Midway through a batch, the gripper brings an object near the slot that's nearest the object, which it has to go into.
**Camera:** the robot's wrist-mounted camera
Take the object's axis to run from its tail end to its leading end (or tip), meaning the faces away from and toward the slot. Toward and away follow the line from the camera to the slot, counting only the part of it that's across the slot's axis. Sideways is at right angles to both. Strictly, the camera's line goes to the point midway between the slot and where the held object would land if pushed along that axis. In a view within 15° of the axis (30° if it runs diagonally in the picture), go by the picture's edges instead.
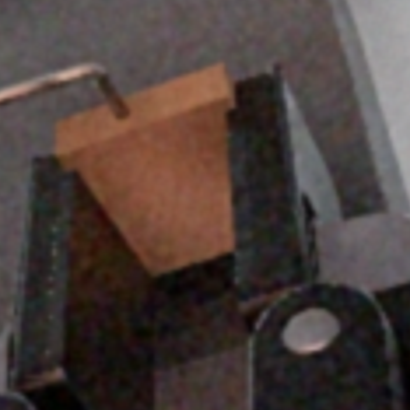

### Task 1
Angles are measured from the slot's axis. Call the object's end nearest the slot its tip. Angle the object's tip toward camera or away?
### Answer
away
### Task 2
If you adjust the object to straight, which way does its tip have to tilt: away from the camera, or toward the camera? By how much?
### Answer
Away from the camera, 4.9 degrees
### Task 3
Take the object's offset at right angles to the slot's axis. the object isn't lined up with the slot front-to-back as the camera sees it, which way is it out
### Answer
back, away from the camera
